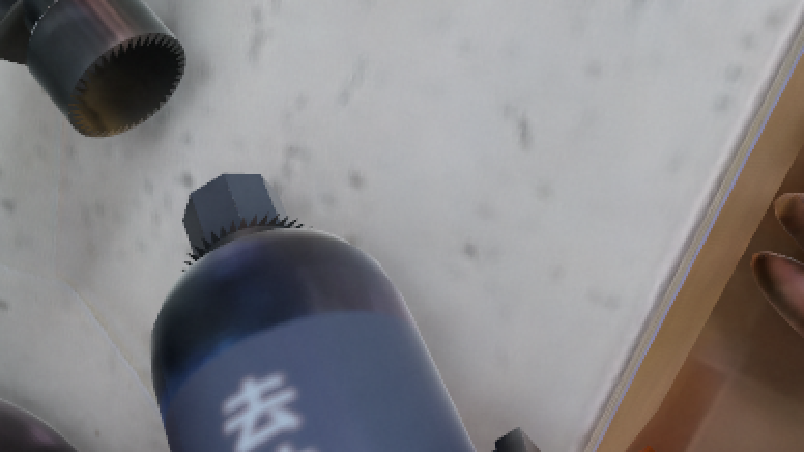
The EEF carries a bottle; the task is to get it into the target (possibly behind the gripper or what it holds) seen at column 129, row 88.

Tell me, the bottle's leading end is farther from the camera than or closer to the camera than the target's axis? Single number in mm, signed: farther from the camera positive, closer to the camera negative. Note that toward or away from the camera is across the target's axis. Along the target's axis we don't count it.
-0.1

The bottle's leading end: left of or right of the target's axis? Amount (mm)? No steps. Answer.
Right, 0.2 mm

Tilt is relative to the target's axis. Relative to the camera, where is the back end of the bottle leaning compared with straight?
Toward the camera

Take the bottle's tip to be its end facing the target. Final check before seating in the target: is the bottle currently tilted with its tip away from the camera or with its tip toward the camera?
It is tilted with its tip 21° away from the camera.

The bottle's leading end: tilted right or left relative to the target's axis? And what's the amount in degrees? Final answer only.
Right, 15°

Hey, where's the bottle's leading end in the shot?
(231, 207)

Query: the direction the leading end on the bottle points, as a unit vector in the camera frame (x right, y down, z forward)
[-0.36, -0.79, 0.50]

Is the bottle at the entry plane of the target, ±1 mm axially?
No

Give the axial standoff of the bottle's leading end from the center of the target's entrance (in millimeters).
36.2 mm

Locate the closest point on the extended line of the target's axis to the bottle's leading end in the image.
(230, 208)

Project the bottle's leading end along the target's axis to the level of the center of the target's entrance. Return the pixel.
(130, 87)
